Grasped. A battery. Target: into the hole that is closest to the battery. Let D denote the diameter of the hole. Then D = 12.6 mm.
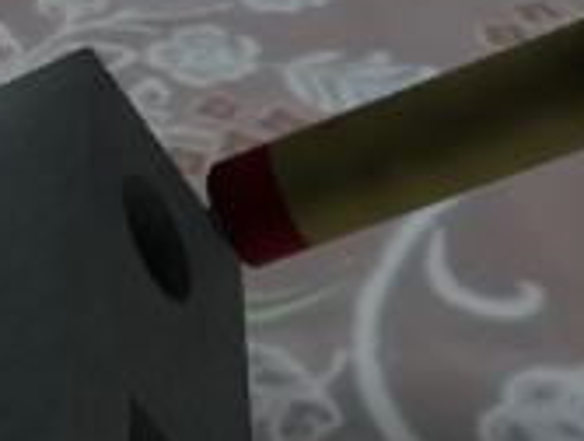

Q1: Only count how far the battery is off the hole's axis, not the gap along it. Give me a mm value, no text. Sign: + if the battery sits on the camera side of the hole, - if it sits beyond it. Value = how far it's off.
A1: -3.3

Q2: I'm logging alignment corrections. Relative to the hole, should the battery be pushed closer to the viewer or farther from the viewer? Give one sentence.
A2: It should be pushed closer to the viewer.

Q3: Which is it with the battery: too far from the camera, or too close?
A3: Too far from the camera, 3.3 mm.

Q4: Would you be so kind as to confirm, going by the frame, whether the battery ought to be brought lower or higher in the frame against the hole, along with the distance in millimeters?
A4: Higher, 0.7 mm
